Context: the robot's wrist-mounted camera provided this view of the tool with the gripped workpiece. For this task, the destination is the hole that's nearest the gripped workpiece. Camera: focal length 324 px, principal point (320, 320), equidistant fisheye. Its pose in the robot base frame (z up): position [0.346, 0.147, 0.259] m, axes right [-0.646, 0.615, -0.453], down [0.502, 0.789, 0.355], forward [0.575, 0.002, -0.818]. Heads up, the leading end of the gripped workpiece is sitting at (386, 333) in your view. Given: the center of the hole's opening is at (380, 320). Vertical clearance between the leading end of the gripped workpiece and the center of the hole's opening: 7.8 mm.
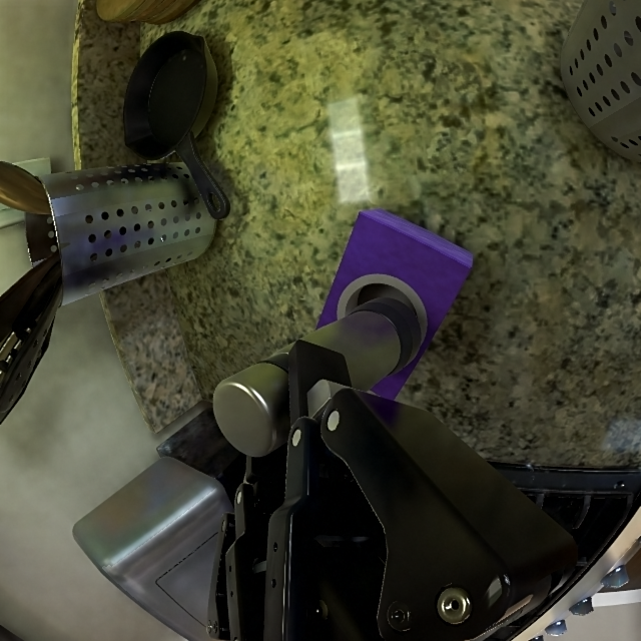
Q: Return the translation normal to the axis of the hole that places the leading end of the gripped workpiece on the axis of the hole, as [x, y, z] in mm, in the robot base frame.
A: [1.6, -9.3, 0.0]
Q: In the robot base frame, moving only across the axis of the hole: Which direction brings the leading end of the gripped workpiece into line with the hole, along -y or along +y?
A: -y
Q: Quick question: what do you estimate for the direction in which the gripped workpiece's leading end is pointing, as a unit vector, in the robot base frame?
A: [0.04, 0.18, -0.98]
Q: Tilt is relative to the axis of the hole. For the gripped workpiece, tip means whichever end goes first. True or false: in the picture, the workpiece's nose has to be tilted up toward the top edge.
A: True
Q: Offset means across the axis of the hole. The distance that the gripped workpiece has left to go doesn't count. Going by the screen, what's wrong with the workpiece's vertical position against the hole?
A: It's low
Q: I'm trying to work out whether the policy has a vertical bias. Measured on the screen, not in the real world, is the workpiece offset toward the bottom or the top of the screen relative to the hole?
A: Bottom
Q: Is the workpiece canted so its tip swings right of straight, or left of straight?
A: Right
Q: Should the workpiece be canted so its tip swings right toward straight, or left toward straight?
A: Left
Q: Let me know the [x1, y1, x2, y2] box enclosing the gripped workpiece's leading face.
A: [354, 297, 422, 368]
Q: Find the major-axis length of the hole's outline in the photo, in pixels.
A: 77
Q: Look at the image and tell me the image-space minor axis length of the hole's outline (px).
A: 68
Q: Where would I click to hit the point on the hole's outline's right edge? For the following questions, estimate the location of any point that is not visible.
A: (417, 327)
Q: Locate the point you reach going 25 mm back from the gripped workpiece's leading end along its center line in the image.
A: (372, 342)
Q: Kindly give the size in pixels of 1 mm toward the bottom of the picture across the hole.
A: 1.3
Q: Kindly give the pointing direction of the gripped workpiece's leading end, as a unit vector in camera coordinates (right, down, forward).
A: [0.53, -0.18, 0.83]
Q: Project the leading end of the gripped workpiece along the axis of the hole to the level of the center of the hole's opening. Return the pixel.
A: (389, 329)
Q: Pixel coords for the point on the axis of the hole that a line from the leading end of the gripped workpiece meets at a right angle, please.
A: (377, 324)
